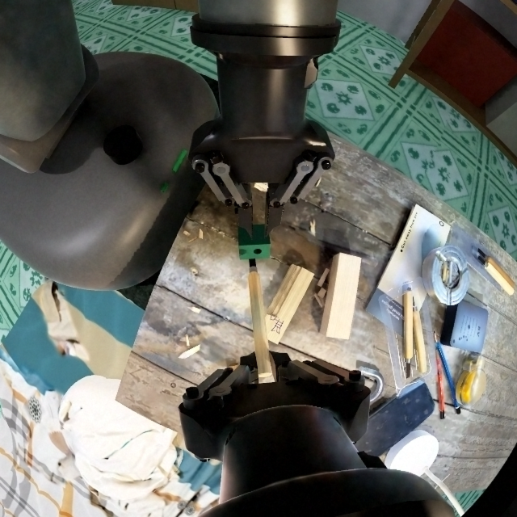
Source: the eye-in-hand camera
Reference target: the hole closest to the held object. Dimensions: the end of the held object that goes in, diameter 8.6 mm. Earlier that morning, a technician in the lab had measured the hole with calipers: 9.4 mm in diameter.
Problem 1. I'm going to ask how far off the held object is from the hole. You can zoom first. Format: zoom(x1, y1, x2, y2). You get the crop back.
zoom(200, 220, 300, 320)
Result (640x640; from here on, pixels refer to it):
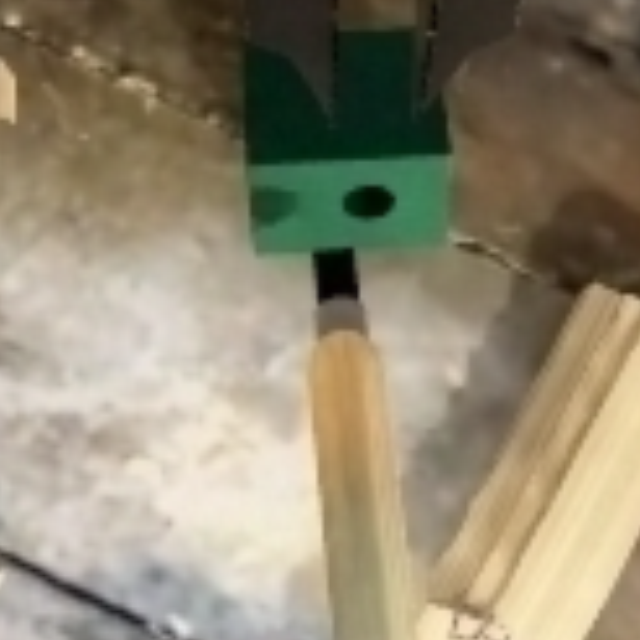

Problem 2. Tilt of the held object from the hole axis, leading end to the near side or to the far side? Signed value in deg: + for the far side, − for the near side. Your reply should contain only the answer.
1.5

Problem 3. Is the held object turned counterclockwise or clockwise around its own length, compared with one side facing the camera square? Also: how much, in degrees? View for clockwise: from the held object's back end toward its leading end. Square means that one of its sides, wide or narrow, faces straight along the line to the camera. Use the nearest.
Hard to tell from this view: probably between 14.0 degrees clockwise and 25.0 degrees counterclockwise. A closer look or another angle would help.

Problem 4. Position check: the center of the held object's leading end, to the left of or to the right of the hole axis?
Left

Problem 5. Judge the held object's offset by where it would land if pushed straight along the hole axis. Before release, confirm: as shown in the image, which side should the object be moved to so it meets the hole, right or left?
Right

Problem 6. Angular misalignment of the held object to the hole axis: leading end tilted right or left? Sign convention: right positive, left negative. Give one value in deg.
-1.4

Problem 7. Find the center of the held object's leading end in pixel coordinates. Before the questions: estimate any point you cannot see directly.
[332, 248]

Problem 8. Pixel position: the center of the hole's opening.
[368, 202]

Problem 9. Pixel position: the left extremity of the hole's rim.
[341, 205]

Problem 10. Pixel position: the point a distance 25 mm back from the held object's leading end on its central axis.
[345, 368]

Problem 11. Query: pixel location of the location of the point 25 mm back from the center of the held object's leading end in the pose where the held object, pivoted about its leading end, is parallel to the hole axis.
[342, 371]

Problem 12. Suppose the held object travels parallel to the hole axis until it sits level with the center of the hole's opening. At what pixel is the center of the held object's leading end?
[329, 195]
